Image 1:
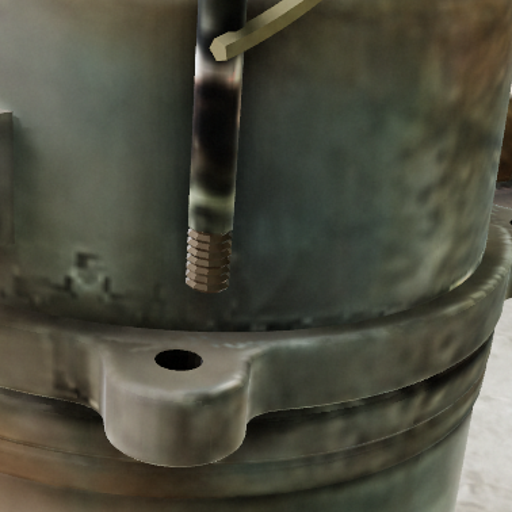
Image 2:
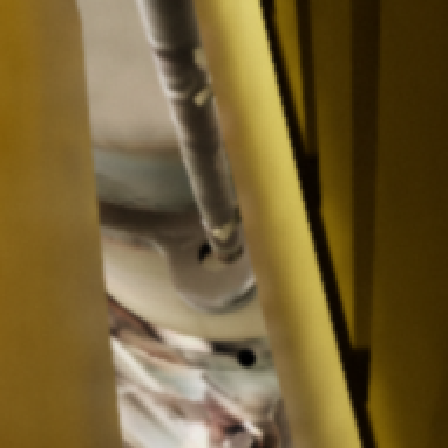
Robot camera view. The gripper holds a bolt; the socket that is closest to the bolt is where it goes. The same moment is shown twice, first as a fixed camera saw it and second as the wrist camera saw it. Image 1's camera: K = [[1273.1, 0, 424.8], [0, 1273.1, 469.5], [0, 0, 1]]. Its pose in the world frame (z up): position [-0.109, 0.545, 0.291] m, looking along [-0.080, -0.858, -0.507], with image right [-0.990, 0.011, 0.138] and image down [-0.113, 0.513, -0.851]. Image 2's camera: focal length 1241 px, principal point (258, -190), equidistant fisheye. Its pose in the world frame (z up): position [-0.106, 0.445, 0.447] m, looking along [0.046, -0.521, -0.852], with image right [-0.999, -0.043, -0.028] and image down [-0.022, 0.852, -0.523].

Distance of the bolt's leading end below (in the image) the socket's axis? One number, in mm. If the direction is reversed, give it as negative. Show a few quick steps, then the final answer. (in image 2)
Leading end at (228, 249), socket at (214, 255)
Gap along the axis ≈ 10.8 mm
Pushed straight in, it lands at (231, 260)
Its miss has a component of 5.1 px toward the bottom of the picture
Scale that way ≈ 5.2 px/mm
Offset = 5.1 / 5.2 = 1.0 mm
So: 1.0
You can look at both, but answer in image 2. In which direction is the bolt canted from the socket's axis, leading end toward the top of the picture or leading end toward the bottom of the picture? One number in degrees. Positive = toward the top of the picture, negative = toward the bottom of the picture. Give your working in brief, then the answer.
Leading end at (228, 249)
50 mm back along its center line: (209, 176)
If it were straight, that would be at (210, 180)
The difference has a component of 4.4 px toward the top of the picture
At about 6.88 px/mm, that's 4.4 / 6.88 = 0.6 mm
Its top leans asin(0.6 / 50) = 1° that way, so its leading end points toward the bottom of the picture
So: -1
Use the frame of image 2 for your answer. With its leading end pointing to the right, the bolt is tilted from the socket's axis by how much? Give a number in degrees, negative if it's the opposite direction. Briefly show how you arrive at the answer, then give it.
Leading end at (228, 249)
50 mm back along its center line: (209, 176)
If it were straight, that would be at (210, 180)
The difference has a component of 1.2 px to the left
At about 7.23 px/mm, that's 1.2 / 7.23 = 0.2 mm
Its top leans asin(0.2 / 50) = 0° that way
So: 0
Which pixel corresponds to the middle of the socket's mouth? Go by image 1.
(178, 360)
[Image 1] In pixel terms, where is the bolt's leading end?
(207, 286)
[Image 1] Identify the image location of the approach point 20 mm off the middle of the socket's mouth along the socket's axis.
(185, 207)
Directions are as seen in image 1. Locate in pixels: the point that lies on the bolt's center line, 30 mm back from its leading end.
(220, 29)
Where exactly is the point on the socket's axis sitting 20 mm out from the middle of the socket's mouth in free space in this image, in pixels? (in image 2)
(207, 233)
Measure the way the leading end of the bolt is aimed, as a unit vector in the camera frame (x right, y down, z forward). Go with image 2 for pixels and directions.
[0.03, 0.53, 0.85]
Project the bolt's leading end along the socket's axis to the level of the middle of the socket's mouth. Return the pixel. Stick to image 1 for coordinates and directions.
(202, 366)
